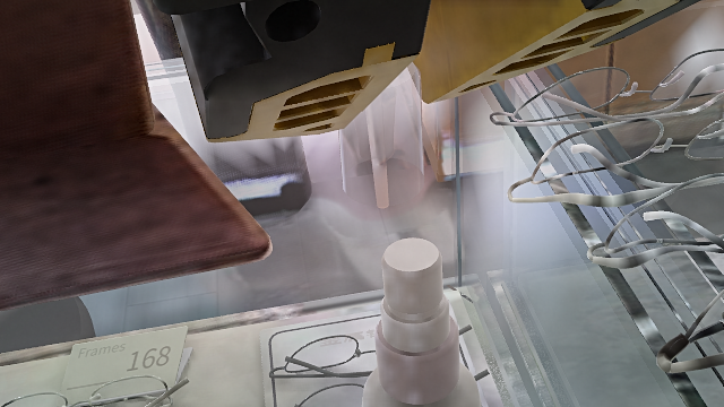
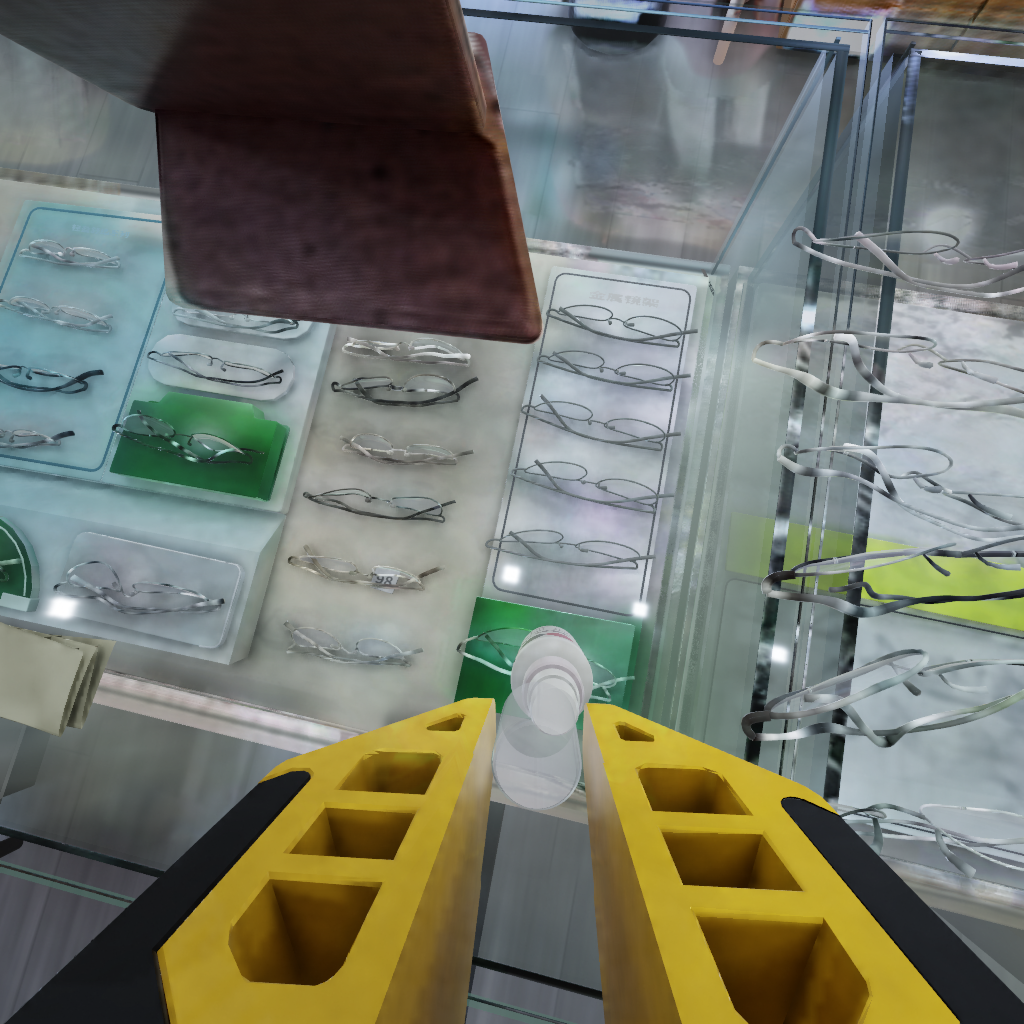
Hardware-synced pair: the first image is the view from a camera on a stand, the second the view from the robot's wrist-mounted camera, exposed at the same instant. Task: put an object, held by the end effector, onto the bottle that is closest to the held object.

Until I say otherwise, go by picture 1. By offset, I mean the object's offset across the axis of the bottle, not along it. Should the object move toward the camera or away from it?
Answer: toward
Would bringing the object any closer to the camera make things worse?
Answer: No
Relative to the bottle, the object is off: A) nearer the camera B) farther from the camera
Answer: B
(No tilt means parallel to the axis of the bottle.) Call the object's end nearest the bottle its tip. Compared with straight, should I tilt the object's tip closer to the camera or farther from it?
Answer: Closer to the camera.
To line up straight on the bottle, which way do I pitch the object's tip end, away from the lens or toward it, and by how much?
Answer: Toward the lens, 3.6°
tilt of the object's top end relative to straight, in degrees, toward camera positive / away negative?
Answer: +3.6°
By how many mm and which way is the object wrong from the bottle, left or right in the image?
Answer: 4.6 mm left
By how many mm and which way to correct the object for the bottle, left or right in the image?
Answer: 4.6 mm right
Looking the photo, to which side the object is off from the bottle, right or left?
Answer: Left
